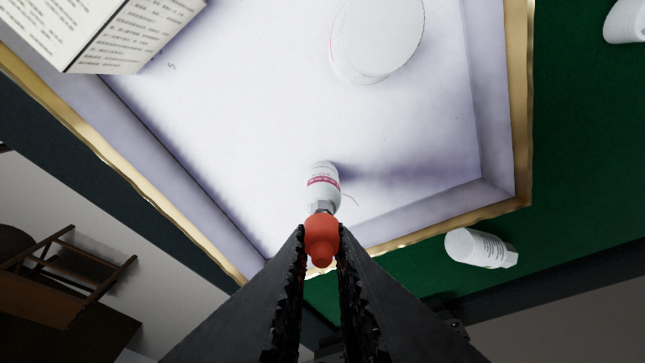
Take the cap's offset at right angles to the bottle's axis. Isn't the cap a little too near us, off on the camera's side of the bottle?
Yes
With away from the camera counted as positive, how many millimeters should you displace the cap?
5 mm
